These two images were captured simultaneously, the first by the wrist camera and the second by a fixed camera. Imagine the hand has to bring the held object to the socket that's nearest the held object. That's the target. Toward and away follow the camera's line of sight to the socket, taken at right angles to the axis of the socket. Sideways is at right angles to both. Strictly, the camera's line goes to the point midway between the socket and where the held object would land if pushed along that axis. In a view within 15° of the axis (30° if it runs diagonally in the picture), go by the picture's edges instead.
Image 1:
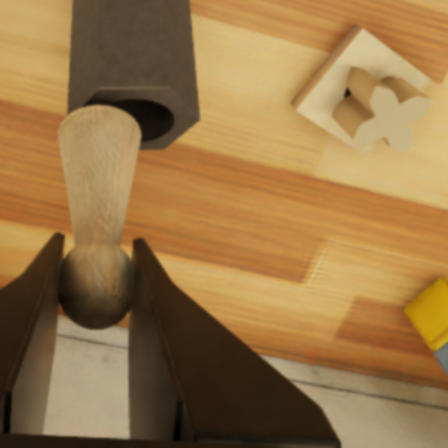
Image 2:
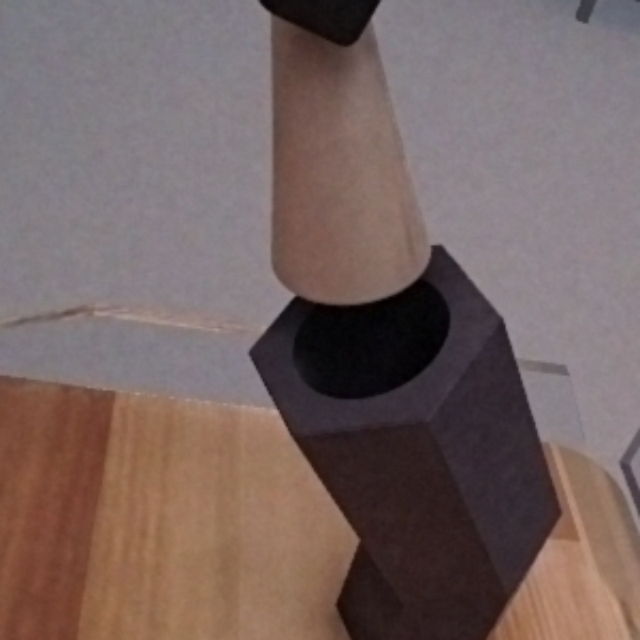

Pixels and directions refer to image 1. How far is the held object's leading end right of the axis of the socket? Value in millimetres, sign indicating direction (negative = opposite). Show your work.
Leading end at [99, 134], socket at [133, 122]
Gap along the axis ≈ 6.4 mm
Pushed straight in, it lands at [100, 116]
Its miss has a component of 33.5 px left
Scale that way ≈ 3.27 px/mm
Offset = 33.5 / 3.27 = 10.2 mm
Final answer: -10.2
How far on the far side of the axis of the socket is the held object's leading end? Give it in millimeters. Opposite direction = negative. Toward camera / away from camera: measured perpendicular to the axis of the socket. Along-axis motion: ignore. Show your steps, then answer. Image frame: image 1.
Image 1: leading end at [99, 134], socket at [133, 122]
Image 2: leading end at [351, 256], socket at [370, 333]
Let g be the gap along the axis, d the offset away from image 1's camera, and s the offset to the right in image 1
s ≈ -10.3 mm
In image 1 it looks 3.4 mm out along the axis: 0.85 g + 0.53 d + 0.02 s = 3.4
In image 2 it looks 2.6 mm across the axis (right is positive): -1.0 d + 0.08 s = 2.6
Solving: g = 6.4 mm, d = -3.4 mm
Final answer: -3.4
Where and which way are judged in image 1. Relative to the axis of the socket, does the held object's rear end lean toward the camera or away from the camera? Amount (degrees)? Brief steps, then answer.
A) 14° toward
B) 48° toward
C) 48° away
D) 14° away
If it were straight, the held object would be seen about 59° from end-on
It's seen about 45° from end-on
Its rear end leans 59 - 45 = 14° toward the camera, so its leading end points away from the camera
Final answer: A
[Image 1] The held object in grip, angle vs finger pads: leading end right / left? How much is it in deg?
left, 2°
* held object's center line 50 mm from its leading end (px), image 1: [96, 281]
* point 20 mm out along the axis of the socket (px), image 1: [134, 180]
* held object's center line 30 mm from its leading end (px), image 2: [327, 67]
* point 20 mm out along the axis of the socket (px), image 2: [323, 236]
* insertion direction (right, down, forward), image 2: [0.25, 0.55, 0.80]
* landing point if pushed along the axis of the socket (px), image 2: [365, 285]
